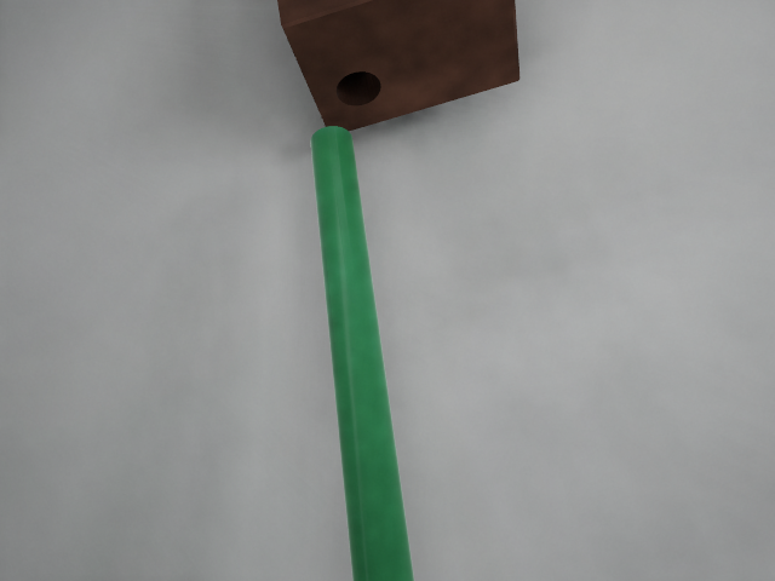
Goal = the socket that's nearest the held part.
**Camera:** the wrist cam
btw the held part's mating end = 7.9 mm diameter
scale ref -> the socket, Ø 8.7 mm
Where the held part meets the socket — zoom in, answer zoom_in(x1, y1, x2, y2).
zoom_in(220, 20, 490, 290)
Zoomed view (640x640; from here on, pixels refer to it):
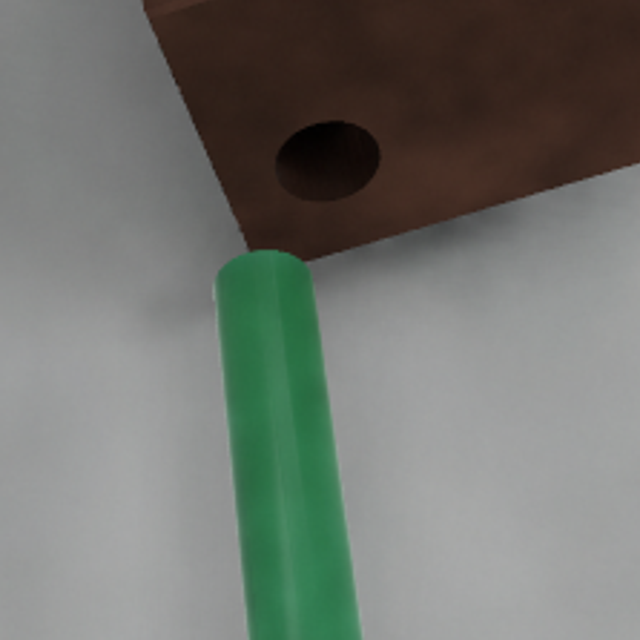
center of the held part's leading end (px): (263, 286)
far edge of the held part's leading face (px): (271, 320)
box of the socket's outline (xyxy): [275, 121, 380, 202]
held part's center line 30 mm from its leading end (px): (303, 611)
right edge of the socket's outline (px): (380, 152)
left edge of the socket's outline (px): (275, 173)
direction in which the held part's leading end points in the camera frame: [-0.13, -0.85, 0.51]
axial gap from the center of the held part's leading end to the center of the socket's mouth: 12.3 mm
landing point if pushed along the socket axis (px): (242, 174)
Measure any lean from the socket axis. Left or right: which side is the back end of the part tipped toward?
Left
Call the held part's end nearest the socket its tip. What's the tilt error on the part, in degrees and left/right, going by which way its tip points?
3° right
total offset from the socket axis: 7.0 mm
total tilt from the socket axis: 3 deg
